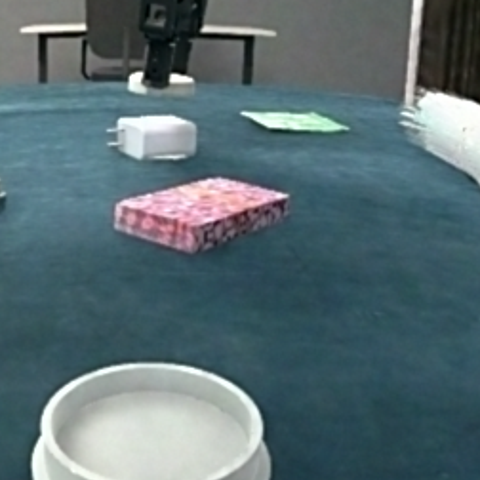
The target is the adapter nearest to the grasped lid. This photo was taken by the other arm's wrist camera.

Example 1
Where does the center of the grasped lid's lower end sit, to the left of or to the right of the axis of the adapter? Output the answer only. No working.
right

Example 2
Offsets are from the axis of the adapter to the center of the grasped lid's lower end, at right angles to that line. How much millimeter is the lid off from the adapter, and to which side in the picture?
3.6 mm to the right

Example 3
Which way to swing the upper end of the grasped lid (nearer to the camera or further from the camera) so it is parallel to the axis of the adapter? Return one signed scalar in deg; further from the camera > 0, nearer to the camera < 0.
1.8

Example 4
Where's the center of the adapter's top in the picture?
[156, 120]

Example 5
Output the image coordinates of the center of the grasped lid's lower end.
[161, 91]

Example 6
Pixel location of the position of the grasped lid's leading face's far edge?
[161, 86]

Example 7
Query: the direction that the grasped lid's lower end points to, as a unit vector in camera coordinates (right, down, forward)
[-0.08, 0.84, 0.54]

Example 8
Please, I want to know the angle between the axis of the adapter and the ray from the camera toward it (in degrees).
80.5

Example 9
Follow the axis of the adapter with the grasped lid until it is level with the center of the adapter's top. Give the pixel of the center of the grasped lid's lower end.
[160, 121]
